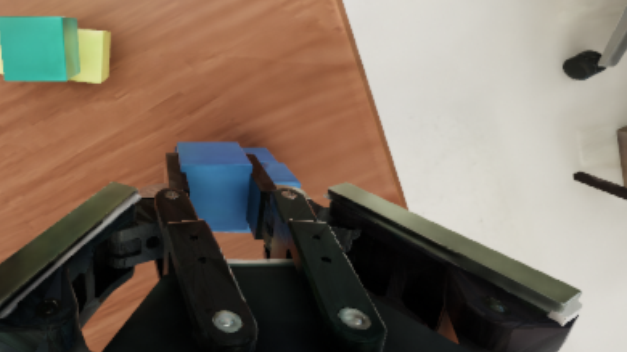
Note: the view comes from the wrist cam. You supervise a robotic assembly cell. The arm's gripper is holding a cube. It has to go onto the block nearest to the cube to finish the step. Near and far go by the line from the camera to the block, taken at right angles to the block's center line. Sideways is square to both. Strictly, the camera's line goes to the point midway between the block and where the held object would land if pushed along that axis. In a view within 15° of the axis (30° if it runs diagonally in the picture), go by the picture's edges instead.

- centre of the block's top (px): (239, 208)
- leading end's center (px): (205, 170)
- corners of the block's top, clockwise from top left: (181, 180), (302, 182), (295, 234), (179, 232)
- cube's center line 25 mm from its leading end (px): (214, 194)
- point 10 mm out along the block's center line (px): (243, 217)
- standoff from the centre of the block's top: 4.8 mm
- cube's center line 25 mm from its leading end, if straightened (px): (212, 193)
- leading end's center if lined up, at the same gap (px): (241, 212)
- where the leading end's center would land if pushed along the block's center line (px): (204, 167)
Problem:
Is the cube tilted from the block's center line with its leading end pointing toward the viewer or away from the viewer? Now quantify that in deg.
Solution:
toward, 2 degrees
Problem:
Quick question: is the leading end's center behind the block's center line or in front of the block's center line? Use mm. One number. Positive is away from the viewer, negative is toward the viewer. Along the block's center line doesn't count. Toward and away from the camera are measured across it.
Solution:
-27.4
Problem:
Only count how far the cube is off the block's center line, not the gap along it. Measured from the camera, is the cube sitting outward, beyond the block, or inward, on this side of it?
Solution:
Inward
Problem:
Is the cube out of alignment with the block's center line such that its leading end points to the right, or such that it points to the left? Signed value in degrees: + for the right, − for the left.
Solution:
-1
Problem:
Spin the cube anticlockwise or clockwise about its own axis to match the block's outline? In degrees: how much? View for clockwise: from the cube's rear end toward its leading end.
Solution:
clockwise, 1 degree
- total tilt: 3 degrees
